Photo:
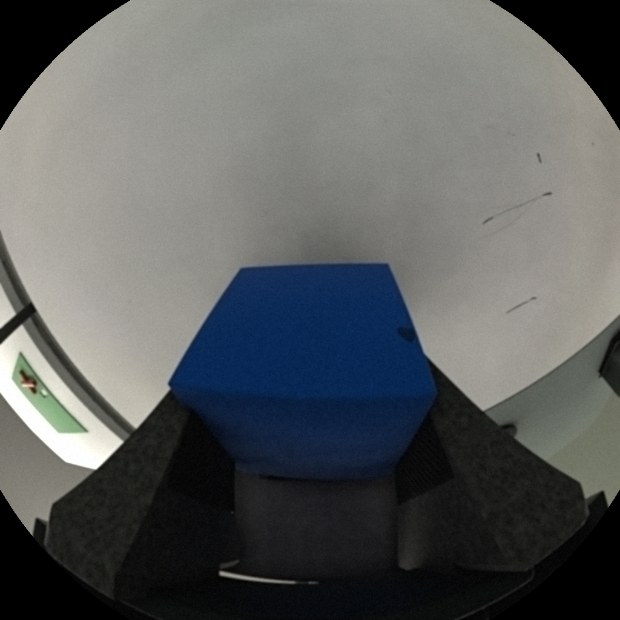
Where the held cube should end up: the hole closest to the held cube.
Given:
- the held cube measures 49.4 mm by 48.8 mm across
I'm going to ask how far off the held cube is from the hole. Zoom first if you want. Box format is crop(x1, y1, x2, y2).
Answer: crop(150, 290, 480, 620)
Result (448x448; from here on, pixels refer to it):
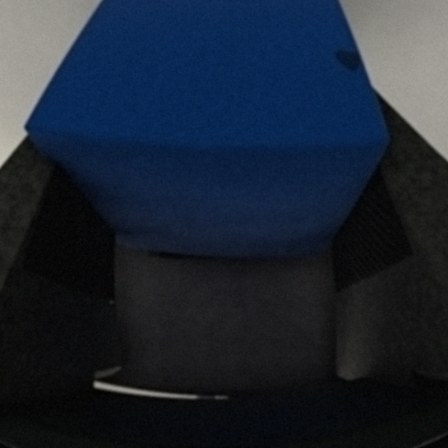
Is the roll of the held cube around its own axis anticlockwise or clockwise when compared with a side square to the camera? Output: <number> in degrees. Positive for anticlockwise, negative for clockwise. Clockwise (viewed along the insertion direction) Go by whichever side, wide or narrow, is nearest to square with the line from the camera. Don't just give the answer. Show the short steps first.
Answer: Across its leading end, its midline runs from (140, 166) to (314, 171)
Square to the camera, that would run from (138, 178) to (311, 159)
So it's rolled about 9° clockwise
Answer: -9
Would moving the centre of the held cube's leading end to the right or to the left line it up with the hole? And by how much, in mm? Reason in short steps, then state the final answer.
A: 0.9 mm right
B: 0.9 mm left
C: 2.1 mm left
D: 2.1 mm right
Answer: Leading end at (225, 172), hole at (234, 187)
Gap along the axis ≈ 16.1 mm
Pushed straight in, it lands at (228, 201)
Its miss has a component of 6.6 px to the left
Scale that way ≈ 3.19 px/mm
Offset = 6.6 / 3.19 = 2.1 mm
Answer: D
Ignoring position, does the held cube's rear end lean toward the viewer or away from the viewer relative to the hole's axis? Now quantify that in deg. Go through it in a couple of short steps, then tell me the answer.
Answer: If it were straight, the held cube would be seen about 36° from end-on
It's seen about 30° from end-on
Its rear end leans 36 - 30 = 6° toward the viewer, so its leading end points away from the viewer
Answer: 6 degrees toward
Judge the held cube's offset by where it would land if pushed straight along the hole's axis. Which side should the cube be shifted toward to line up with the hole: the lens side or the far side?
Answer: the far side
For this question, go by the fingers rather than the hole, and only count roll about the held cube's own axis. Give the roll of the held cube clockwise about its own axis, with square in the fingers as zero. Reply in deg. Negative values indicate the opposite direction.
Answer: 7
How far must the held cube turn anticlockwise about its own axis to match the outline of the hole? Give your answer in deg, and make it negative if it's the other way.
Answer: 4
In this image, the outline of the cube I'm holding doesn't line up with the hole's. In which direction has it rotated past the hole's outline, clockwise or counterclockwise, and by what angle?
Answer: Clockwise, 4°.
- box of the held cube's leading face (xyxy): [120, 104, 321, 256]
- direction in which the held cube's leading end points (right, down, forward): [0.07, 0.81, 0.58]
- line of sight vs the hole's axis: 34 degrees
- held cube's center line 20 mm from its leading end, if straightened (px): (220, 122)
